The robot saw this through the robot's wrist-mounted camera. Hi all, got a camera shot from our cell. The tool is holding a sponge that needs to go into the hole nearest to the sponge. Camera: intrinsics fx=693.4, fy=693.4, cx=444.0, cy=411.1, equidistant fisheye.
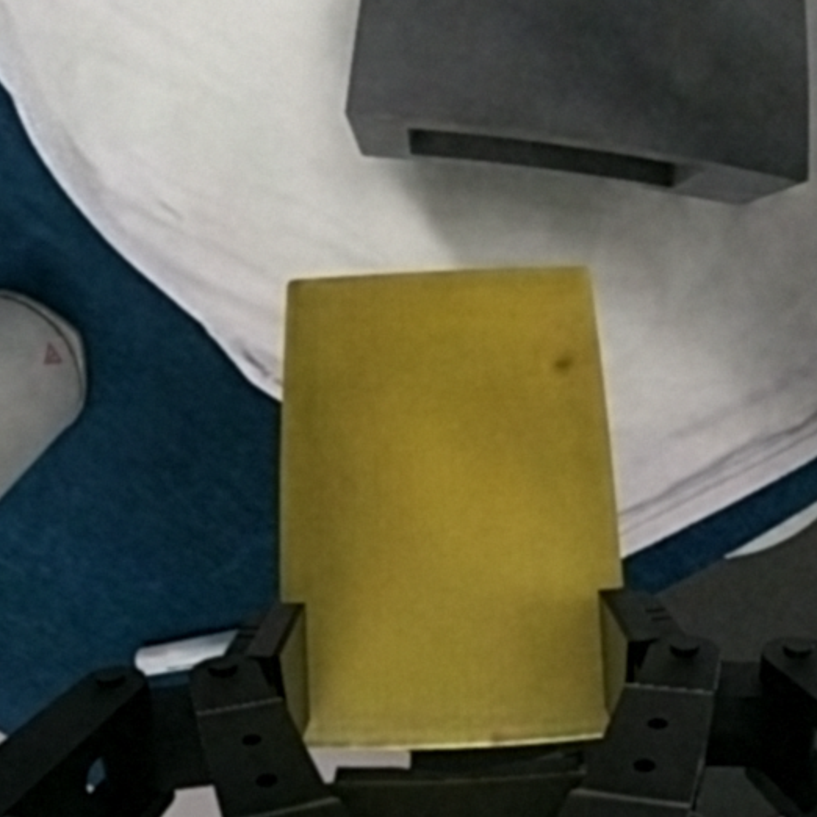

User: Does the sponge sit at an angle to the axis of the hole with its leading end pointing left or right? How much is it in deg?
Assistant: 9 degrees left
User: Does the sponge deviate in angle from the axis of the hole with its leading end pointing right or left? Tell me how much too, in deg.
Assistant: 9 degrees left
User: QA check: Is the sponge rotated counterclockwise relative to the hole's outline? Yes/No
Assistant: Yes
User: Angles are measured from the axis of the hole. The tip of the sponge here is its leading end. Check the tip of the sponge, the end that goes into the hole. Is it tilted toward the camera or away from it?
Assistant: Away from it
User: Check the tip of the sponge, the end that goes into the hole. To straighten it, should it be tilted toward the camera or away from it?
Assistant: Toward the camera
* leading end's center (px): (439, 291)
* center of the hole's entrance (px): (553, 157)
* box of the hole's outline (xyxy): [407, 127, 706, 188]
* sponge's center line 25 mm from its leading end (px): (443, 389)
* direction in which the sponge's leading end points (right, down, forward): [-0.04, -0.96, 0.28]
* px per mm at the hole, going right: 4.0
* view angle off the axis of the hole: 75 degrees
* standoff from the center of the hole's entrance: 36.6 mm
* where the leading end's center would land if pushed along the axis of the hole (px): (453, 146)
